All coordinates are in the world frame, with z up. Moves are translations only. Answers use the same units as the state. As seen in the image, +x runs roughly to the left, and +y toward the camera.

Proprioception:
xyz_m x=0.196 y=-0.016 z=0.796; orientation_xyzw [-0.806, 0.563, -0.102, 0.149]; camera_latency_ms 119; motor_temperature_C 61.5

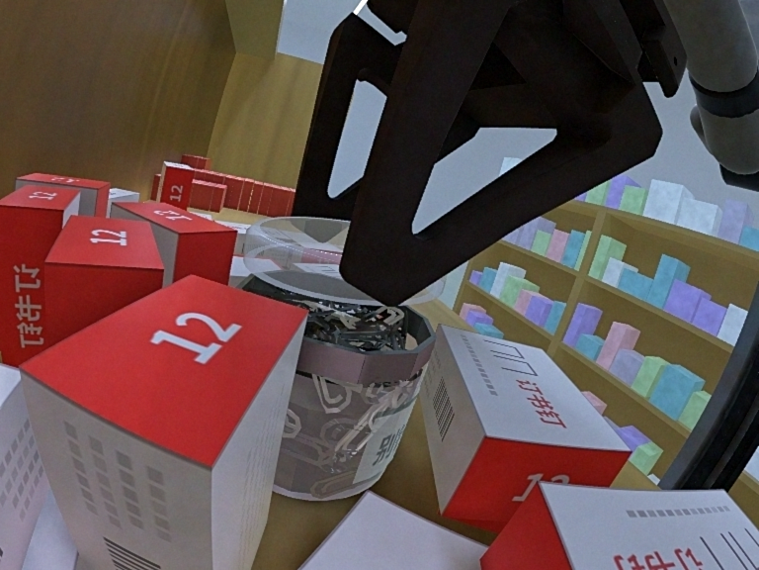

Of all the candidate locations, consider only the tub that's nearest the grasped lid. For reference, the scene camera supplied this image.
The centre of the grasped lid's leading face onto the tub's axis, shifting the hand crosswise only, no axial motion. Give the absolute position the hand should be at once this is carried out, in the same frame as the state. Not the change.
x=0.196 y=-0.001 z=0.796

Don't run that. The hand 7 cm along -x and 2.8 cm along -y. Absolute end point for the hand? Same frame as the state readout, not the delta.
x=0.126 y=-0.044 z=0.796
